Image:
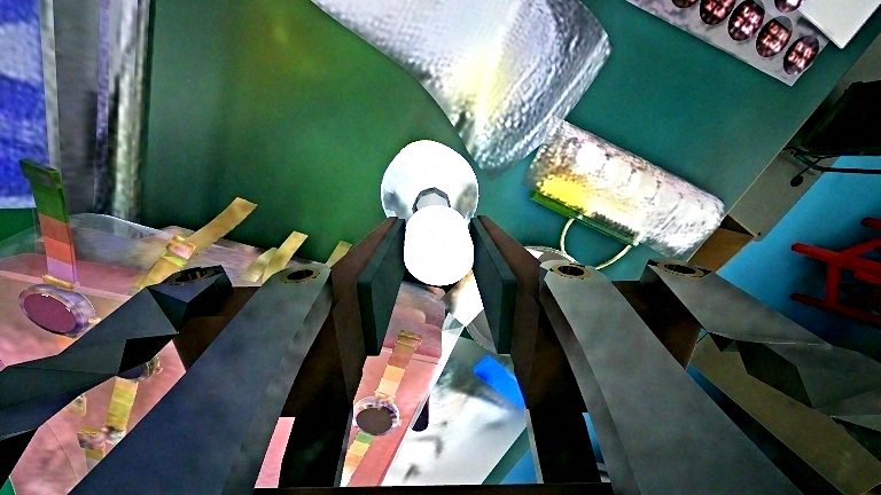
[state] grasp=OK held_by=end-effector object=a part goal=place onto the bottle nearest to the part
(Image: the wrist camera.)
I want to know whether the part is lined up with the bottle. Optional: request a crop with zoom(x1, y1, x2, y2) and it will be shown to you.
zoom(370, 150, 500, 280)
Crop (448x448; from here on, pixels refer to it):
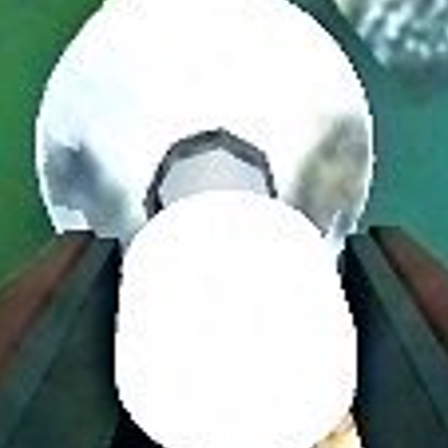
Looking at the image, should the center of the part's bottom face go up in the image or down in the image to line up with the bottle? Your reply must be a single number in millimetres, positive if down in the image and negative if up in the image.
-2.7
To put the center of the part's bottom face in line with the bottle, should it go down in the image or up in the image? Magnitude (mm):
up, 2.7 mm
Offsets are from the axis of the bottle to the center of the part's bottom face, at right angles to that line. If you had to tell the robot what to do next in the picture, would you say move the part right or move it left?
I'd say move it left.
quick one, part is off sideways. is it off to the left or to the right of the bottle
to the right
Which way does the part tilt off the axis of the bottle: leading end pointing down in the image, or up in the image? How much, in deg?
up, 12°
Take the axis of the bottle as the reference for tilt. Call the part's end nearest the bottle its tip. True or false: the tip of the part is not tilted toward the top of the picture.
False
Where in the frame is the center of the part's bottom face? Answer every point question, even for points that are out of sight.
(229, 292)
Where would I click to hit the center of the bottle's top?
(213, 211)
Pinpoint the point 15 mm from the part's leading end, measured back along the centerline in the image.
(230, 357)
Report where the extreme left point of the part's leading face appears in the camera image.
(119, 293)
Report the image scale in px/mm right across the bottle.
6.0
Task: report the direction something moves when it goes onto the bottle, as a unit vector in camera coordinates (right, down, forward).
[-0.02, -0.35, 0.94]
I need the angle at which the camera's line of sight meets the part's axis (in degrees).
30°
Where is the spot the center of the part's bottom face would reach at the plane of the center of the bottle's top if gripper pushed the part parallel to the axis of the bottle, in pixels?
(226, 227)
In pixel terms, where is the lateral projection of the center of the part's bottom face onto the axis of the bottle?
(211, 272)
